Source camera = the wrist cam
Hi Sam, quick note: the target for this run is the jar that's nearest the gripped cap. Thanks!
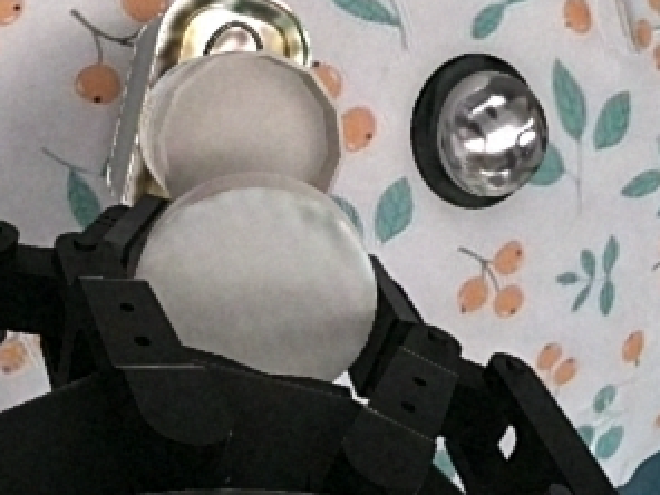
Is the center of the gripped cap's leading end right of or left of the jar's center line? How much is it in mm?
Left, 4 mm
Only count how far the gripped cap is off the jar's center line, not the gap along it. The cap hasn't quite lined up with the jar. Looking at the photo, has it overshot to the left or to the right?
It has overshot to the left.
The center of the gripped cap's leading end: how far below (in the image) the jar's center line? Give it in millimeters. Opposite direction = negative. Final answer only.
31
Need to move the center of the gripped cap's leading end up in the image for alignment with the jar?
Yes
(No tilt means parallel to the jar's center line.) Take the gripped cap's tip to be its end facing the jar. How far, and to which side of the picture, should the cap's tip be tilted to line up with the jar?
14° to the left
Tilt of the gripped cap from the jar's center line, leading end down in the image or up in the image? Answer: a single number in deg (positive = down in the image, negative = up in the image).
-5
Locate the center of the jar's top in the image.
[256, 146]
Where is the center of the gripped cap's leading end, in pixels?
[253, 285]
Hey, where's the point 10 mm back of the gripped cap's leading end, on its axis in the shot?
[254, 302]
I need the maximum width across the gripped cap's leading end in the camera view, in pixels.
229 px
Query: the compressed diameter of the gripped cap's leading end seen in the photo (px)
211 px
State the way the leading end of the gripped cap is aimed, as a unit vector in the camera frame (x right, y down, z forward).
[0.07, -0.38, 0.92]
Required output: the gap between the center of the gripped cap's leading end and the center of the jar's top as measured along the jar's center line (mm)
14 mm
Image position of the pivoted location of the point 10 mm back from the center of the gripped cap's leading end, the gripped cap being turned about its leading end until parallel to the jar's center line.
[265, 298]
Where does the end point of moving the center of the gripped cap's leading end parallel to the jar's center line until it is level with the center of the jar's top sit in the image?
[239, 268]
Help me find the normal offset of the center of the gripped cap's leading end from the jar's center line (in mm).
31 mm
